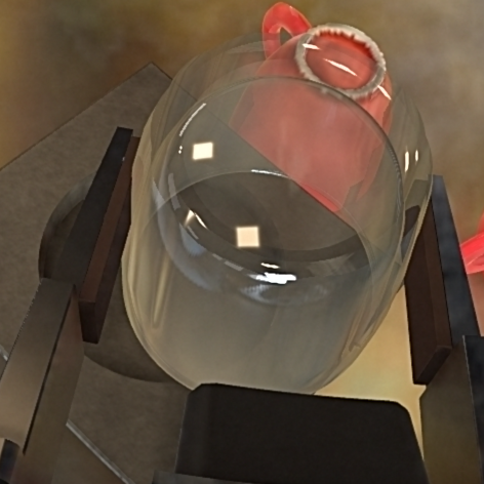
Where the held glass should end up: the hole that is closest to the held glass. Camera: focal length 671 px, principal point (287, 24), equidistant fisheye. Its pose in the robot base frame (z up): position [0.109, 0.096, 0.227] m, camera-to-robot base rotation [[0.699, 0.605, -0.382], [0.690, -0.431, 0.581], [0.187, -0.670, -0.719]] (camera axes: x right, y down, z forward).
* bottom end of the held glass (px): (253, 280)
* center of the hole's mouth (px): (162, 261)
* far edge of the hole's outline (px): (191, 159)
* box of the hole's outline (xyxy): [38, 155, 285, 382]
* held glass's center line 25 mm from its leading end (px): (262, 249)
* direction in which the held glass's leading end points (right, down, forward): [-0.14, 0.64, 0.75]
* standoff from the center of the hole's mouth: 9.9 mm
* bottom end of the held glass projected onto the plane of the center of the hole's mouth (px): (248, 291)
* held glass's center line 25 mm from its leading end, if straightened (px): (267, 245)
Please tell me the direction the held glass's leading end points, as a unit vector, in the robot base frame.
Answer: [0.01, 0.06, -1.00]
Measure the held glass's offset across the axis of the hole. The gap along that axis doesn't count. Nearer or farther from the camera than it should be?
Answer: nearer
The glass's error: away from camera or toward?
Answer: Toward the camera.
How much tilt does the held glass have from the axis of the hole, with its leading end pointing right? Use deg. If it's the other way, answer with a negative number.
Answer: 2
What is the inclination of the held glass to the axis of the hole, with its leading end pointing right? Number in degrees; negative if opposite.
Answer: 2
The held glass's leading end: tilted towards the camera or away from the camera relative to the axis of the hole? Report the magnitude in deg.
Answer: 3° away
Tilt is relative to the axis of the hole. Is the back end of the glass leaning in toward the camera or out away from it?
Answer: toward
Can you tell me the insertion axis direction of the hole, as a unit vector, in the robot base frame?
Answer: [0.00, 0.00, -1.00]
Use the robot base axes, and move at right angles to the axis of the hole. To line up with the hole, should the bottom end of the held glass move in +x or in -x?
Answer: -x
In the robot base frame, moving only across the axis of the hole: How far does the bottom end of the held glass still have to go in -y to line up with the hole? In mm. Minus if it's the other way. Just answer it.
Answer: 13.3
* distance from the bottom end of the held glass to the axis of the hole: 27.1 mm
